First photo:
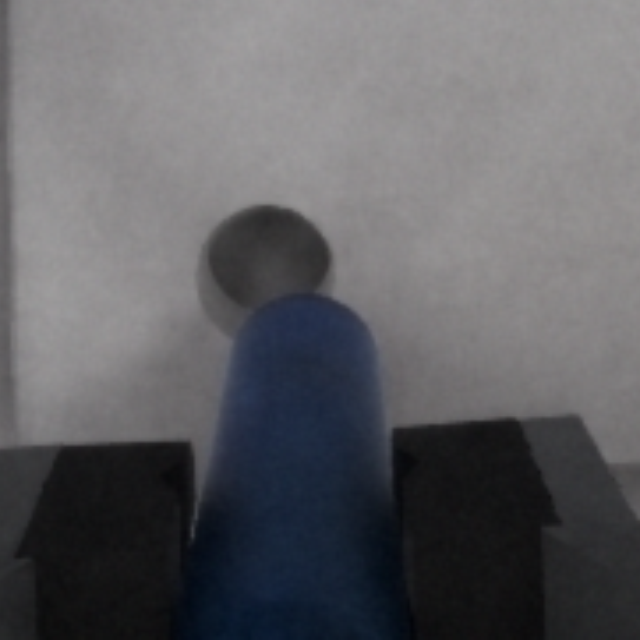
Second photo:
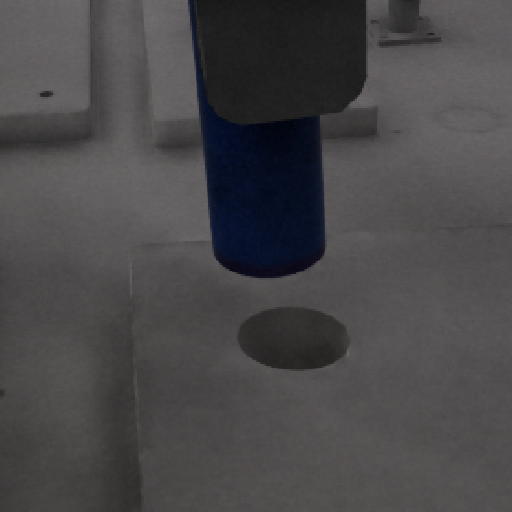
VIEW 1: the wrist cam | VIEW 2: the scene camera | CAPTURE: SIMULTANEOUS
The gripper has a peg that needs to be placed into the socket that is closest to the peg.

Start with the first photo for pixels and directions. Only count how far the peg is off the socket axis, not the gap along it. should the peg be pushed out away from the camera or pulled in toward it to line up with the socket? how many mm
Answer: pulled in toward the camera, 3 mm
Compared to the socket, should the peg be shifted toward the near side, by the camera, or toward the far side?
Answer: Toward the near side, 3 mm.
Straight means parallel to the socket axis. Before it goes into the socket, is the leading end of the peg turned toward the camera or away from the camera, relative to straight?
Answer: toward
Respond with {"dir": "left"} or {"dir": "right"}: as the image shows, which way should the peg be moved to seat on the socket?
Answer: {"dir": "left"}
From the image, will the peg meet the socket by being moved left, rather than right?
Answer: Yes
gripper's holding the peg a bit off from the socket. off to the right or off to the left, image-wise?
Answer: to the right
